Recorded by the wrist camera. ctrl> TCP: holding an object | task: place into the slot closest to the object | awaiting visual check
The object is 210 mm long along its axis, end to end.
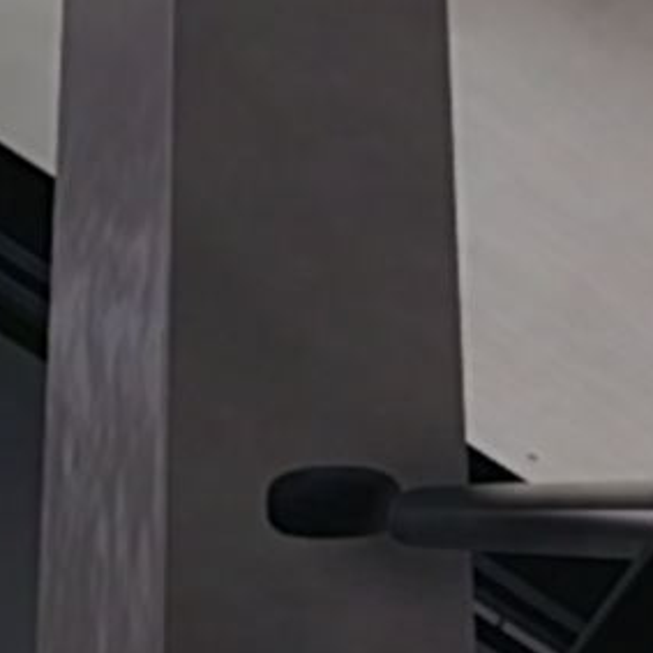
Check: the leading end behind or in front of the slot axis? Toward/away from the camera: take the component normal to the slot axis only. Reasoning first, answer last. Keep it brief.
Leading end at (435, 516), slot at (335, 501)
Gap along the axis ≈ 4.0 mm
Pushed straight in, it lands at (414, 523)
Its miss has a component of 69.4 px away from the viewer
Scale that way ≈ 10.9 px/mm
Offset = 69.4 / 10.9 = 6.4 mm
So: behind
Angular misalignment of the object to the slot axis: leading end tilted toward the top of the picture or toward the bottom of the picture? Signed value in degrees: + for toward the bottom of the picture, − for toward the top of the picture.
-5
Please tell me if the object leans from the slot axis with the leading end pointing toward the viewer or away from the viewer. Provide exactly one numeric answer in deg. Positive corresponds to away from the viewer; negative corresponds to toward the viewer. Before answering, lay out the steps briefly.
Leading end at (435, 516)
30 mm back along its center line: (573, 515)
If it were straight, that would be at (617, 455)
The difference has a component of 56.6 px toward the viewer
At about 11.83 px/mm, that's 56.6 / 11.83 = 4.8 mm
Its rear end leans asin(4.8 / 30) = 9° that way, so its leading end points away from the viewer
So: 9
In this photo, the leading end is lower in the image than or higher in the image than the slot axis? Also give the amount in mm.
3.9 mm lower
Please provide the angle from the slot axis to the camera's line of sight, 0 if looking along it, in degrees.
25
